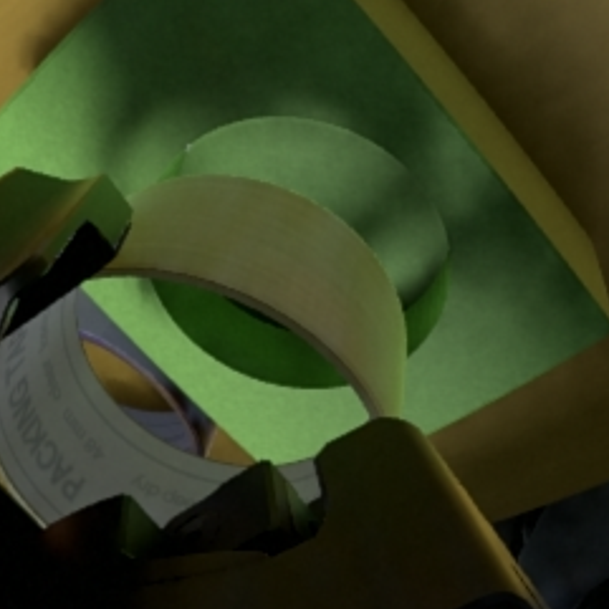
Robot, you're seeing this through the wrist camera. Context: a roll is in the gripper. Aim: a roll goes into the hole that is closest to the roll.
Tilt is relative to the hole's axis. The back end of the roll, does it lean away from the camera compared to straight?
No
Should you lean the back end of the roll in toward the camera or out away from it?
away
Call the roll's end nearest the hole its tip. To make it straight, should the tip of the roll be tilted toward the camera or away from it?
The tip should be tilted 5° toward the camera.
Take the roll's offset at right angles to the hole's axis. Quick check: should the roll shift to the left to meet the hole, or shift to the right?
It should shift to the right.
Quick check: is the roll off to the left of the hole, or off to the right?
It's off to the left.
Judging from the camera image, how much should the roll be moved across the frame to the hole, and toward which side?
6.5 mm toward the right
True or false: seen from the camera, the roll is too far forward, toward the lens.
False
